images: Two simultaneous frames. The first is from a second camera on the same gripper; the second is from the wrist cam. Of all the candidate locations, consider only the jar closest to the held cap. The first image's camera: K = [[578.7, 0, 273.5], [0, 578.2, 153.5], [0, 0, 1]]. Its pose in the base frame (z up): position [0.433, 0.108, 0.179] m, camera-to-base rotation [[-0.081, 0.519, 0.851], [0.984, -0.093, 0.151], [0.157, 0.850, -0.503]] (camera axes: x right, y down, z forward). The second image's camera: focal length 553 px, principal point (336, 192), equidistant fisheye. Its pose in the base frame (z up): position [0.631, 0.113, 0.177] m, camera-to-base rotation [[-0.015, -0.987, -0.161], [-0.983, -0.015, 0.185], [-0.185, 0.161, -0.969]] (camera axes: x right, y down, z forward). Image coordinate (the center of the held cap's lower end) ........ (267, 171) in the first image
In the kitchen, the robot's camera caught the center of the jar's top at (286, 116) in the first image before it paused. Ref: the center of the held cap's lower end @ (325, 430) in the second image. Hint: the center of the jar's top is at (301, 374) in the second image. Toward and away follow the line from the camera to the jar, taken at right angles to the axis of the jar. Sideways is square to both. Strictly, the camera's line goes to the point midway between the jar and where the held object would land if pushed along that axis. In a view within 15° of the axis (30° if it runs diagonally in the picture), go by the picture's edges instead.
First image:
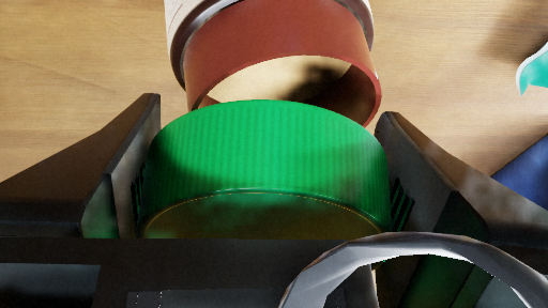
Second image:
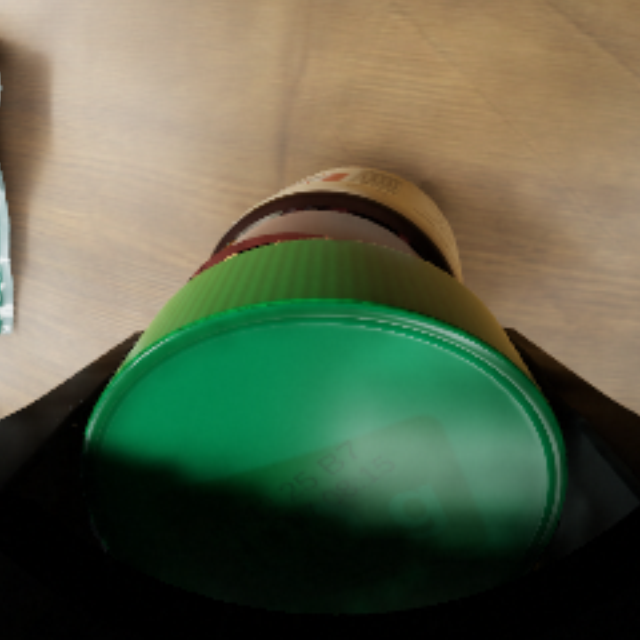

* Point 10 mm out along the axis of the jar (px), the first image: (292, 143)
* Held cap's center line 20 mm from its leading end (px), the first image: (264, 236)
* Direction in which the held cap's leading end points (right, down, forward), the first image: [0.03, -0.84, 0.54]
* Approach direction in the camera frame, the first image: [-0.16, -0.85, 0.50]
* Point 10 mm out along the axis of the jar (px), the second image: (288, 399)
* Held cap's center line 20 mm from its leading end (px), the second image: (323, 509)
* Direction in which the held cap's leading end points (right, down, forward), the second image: [0.00, -0.18, 0.98]
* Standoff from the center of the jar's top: 18.7 mm
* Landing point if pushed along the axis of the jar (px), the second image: (344, 379)
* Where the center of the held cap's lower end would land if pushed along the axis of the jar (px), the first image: (257, 118)

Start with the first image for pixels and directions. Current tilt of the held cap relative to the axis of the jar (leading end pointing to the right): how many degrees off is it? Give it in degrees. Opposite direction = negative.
10

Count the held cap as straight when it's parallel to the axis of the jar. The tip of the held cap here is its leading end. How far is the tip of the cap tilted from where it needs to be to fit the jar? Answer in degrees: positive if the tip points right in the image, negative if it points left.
+10°

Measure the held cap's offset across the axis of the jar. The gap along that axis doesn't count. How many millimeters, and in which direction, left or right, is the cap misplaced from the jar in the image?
8.6 mm, left

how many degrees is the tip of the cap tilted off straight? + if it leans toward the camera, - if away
-3°

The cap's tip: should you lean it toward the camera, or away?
toward

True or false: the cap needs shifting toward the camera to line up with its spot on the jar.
False

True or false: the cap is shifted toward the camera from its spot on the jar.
True
